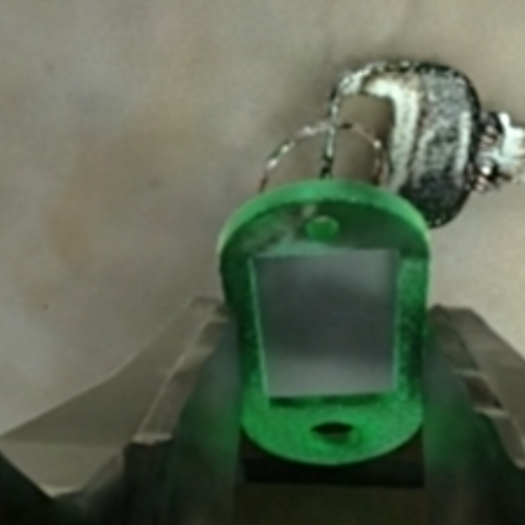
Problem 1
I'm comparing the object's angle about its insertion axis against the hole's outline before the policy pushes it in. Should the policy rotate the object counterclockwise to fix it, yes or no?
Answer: No.
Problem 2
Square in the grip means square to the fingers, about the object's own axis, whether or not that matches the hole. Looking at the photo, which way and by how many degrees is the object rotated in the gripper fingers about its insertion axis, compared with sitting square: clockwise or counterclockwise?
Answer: counterclockwise, 3°
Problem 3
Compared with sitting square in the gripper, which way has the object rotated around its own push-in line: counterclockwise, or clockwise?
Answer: It has rotated counterclockwise, by 3 degrees.
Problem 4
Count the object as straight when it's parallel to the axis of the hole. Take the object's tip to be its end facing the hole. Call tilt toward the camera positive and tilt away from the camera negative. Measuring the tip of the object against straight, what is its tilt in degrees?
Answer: -4°
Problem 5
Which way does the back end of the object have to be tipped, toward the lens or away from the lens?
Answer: Away from the lens
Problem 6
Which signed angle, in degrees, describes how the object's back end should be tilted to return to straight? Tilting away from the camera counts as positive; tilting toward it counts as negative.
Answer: +4°
